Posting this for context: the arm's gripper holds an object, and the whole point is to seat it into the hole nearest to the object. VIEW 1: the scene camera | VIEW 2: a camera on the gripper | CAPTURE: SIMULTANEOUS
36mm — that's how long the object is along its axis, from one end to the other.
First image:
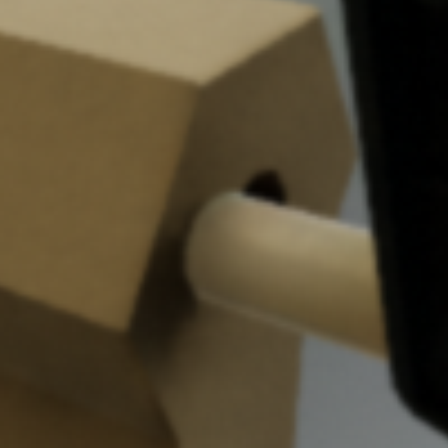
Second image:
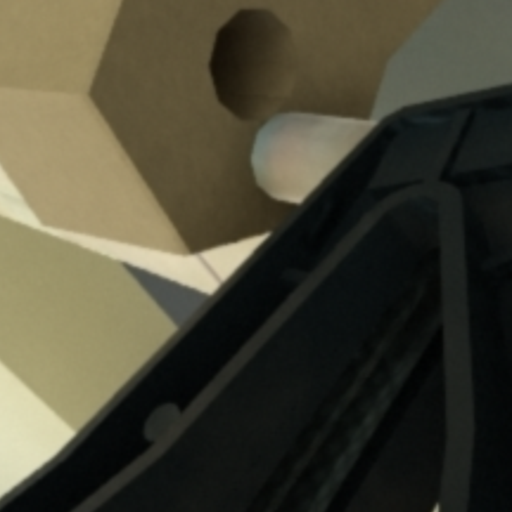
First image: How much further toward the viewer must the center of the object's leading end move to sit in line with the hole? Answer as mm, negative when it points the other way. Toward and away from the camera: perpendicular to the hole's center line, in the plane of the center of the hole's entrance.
-7.7
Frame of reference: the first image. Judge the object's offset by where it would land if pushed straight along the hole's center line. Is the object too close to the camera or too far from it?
Too close
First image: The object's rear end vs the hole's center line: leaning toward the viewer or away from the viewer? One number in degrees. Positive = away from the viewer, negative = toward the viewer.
-1
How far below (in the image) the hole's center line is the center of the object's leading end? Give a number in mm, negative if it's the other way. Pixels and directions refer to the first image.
+1.5
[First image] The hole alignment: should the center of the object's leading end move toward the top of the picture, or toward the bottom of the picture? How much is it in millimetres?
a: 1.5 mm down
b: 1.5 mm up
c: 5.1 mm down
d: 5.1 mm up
b
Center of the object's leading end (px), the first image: [207, 242]
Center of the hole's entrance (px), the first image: [253, 233]
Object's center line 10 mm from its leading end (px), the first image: [348, 286]
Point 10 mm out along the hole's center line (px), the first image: [389, 276]
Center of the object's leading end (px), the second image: [279, 154]
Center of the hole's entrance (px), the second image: [255, 64]
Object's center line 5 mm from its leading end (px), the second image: [320, 160]
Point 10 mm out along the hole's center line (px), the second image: [338, 69]
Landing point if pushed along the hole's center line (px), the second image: [275, 154]
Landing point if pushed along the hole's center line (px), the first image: [200, 240]
